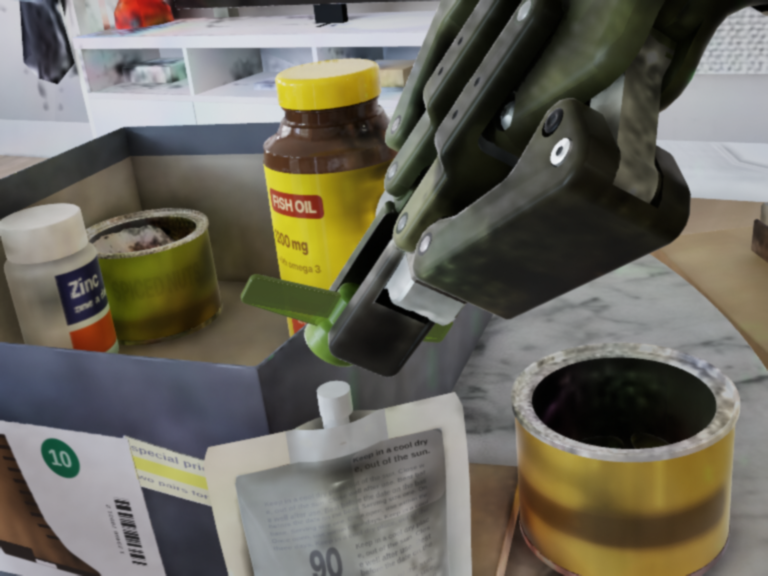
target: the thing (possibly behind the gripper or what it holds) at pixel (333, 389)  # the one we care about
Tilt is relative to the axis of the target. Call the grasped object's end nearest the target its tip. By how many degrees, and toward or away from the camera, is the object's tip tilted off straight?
13.0 degrees, away from the camera.
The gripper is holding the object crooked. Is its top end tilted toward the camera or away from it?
toward
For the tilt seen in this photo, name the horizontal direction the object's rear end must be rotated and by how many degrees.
Left, 32.2°
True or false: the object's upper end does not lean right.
false
